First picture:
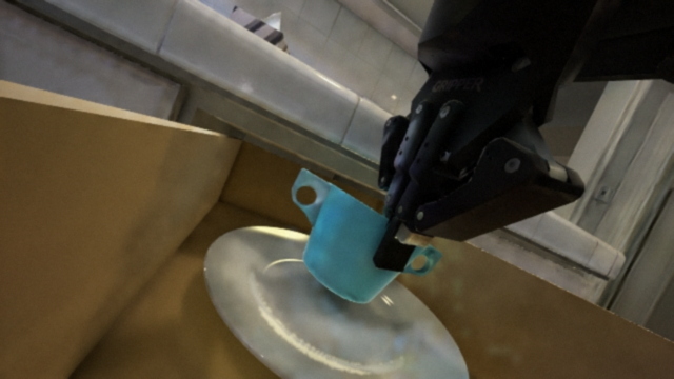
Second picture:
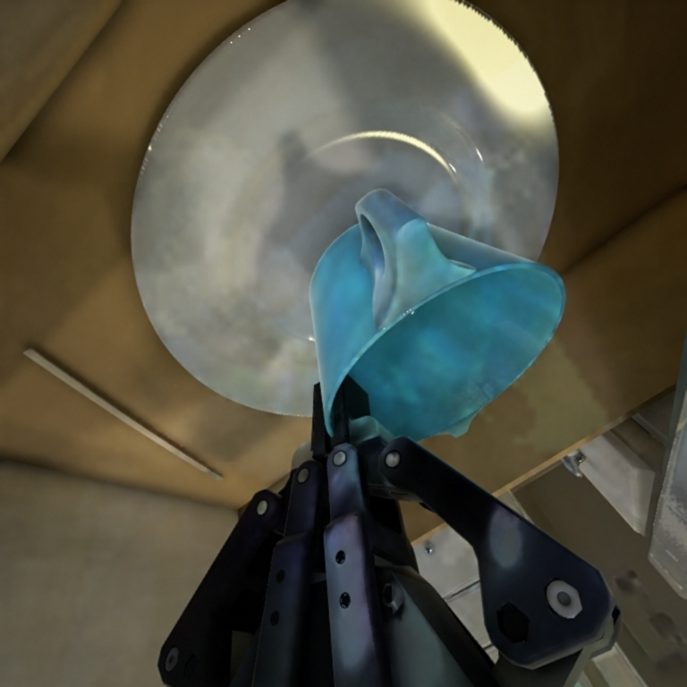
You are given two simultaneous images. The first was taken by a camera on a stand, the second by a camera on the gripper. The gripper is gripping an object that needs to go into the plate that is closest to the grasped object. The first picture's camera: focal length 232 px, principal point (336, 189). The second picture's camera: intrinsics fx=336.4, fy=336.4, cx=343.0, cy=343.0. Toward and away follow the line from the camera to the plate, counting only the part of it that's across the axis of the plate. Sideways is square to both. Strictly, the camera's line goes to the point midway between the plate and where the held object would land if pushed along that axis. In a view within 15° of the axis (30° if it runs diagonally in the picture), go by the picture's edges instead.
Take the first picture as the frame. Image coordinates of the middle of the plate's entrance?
(343, 286)
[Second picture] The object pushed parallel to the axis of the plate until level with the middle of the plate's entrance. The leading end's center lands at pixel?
(369, 273)
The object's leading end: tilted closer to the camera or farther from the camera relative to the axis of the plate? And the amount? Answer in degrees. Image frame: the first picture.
Closer, 5°
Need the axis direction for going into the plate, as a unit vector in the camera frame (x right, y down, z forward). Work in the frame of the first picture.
[-0.40, 0.91, 0.06]
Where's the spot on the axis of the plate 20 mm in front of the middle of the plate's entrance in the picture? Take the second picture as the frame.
(390, 308)
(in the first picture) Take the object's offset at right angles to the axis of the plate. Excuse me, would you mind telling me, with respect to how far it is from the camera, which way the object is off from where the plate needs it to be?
Too near the camera
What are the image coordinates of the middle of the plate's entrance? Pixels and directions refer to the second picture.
(375, 287)
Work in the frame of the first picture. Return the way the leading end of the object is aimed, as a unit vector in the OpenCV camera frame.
[-0.52, 0.85, 0.00]
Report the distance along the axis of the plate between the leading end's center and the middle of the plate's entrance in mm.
5.8 mm
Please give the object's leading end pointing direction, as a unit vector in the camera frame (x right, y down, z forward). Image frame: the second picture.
[-0.38, -0.68, 0.62]
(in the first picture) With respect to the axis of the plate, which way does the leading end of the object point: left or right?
Left
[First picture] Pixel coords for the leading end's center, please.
(335, 277)
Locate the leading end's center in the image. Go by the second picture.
(373, 278)
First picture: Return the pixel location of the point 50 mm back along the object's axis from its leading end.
(366, 227)
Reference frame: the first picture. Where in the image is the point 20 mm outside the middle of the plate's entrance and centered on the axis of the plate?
(352, 266)
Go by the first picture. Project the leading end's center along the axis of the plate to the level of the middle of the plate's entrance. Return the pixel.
(332, 283)
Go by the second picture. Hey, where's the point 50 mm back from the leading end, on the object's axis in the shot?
(427, 348)
